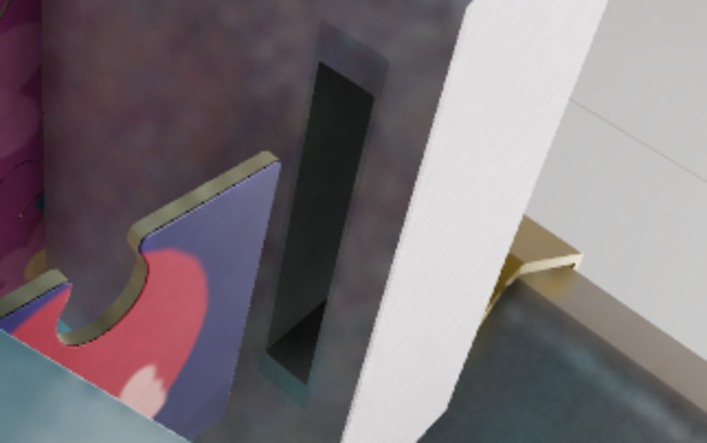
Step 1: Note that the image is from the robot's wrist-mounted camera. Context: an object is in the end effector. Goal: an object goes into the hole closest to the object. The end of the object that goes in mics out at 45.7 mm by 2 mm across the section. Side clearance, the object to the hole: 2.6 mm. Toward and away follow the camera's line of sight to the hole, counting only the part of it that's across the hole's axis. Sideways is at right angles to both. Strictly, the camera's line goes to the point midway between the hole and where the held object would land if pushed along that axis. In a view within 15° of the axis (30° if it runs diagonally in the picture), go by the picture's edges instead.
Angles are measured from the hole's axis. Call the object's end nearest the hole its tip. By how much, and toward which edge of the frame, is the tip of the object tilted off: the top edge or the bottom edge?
4.7° toward the bottom edge

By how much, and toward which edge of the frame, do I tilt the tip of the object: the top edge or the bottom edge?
4.7° toward the top edge

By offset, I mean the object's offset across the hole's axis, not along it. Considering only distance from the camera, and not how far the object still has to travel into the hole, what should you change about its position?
Move it closer to the camera

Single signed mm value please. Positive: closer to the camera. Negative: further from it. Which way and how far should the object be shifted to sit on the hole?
3.6

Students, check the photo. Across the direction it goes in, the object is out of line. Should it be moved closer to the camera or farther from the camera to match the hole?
Closer
